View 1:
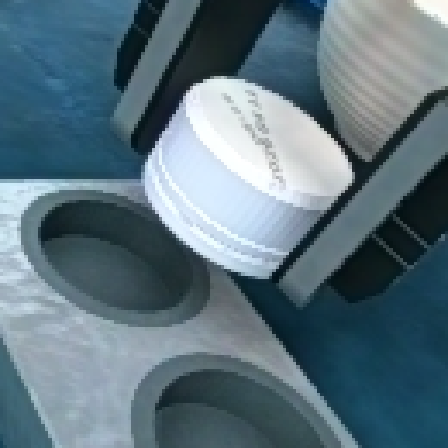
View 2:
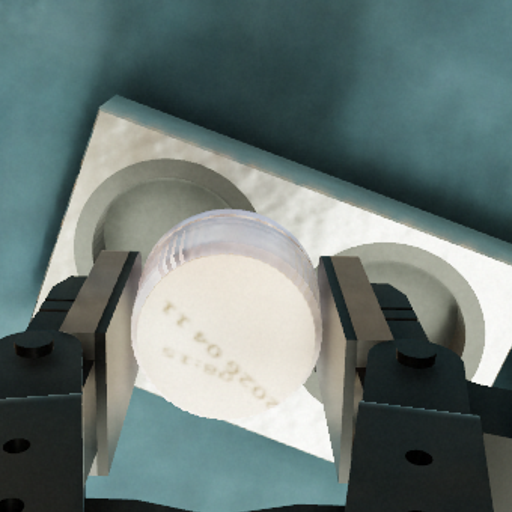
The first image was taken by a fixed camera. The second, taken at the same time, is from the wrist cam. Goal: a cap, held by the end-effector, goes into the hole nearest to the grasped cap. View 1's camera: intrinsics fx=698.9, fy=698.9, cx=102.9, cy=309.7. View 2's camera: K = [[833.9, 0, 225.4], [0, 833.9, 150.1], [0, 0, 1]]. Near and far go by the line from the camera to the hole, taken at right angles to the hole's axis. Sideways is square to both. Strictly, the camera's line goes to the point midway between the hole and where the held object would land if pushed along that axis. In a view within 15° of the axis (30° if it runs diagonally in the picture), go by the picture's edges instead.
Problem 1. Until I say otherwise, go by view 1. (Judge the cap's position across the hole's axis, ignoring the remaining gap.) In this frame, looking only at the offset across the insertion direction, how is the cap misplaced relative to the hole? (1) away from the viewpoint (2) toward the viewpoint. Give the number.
2
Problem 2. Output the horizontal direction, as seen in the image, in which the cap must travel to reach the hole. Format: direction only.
left
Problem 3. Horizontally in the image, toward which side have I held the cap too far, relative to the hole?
The right.
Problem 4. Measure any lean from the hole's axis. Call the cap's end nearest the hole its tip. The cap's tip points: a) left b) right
a
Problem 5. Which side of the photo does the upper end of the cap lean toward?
The right.
